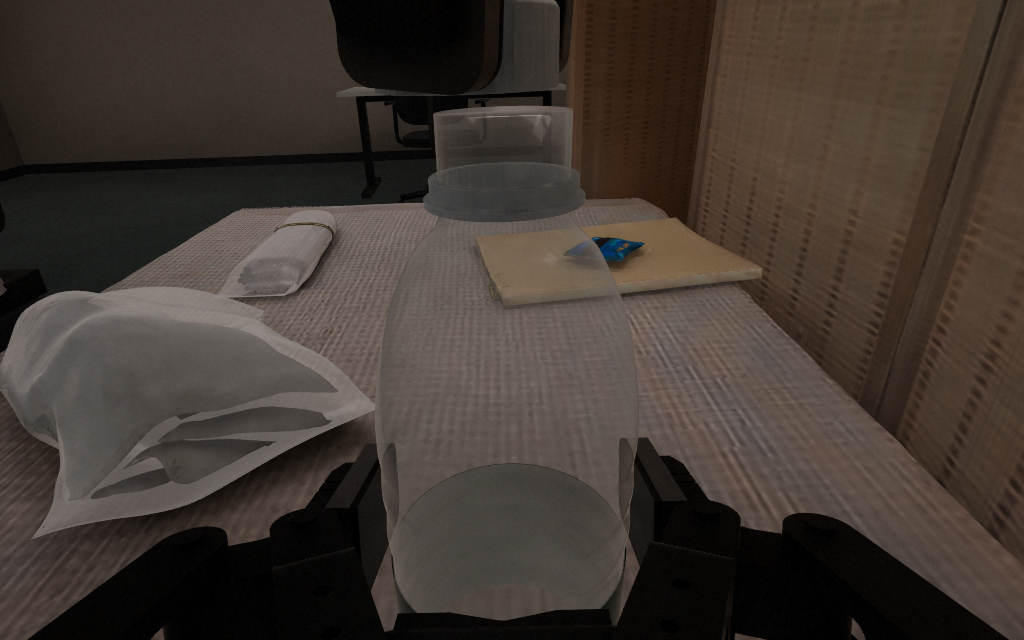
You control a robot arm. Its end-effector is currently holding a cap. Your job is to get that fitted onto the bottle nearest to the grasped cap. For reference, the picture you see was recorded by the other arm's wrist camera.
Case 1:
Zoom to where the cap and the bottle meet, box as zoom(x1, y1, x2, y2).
zoom(260, 0, 630, 370)
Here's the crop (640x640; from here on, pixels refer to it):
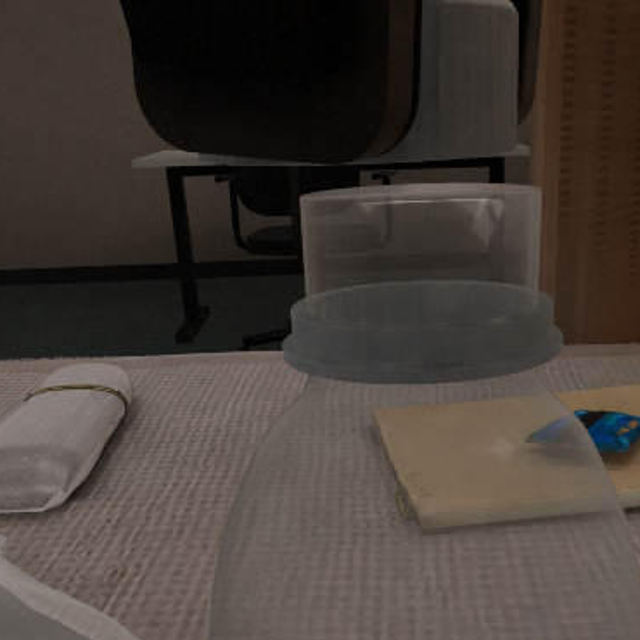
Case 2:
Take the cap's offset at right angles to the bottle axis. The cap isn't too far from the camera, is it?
No, it isn't.
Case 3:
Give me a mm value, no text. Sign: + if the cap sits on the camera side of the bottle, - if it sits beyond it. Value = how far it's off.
8
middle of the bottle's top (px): (420, 191)
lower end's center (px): (359, 155)
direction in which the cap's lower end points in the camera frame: [0.03, 0.91, 0.42]
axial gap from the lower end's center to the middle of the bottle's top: 4 mm
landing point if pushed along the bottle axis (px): (361, 200)
